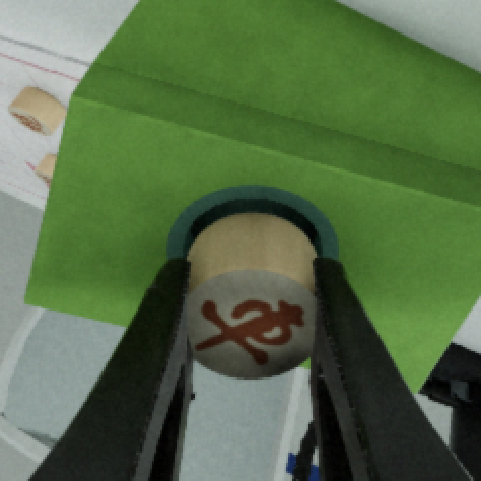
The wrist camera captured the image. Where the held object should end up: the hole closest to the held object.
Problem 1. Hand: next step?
Tilt the held object's rear end 2.5° further from the camera, pivoting on its leading end. Shift the held object 1 mm further from the camera. Then guide it straight in.
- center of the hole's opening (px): (252, 253)
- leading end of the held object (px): (252, 262)
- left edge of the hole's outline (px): (182, 251)
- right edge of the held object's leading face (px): (317, 264)
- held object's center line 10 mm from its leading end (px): (251, 313)
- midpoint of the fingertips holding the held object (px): (251, 283)
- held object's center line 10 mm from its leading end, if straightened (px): (250, 315)
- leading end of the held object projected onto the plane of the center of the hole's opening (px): (252, 249)
